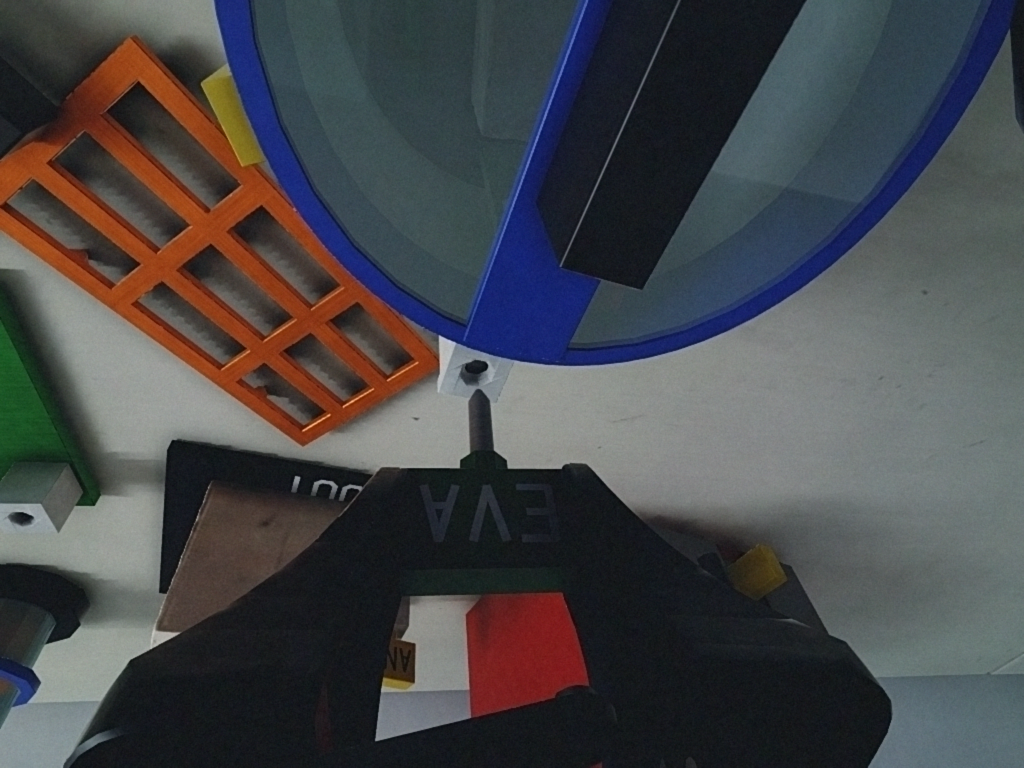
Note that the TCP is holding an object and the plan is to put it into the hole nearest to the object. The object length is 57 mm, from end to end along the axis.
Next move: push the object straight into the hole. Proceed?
Yes. It's lined up and straight, so guide it straight in.
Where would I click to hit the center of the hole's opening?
[477, 373]
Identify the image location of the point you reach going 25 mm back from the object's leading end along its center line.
[482, 459]
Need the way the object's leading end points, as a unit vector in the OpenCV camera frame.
[-0.08, -0.64, 0.76]
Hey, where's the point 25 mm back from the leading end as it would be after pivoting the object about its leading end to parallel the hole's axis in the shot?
[485, 459]
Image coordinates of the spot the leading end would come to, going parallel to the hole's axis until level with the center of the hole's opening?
[476, 374]
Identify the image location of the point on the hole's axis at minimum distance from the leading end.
[479, 389]
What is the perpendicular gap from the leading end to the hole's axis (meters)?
0.001 m
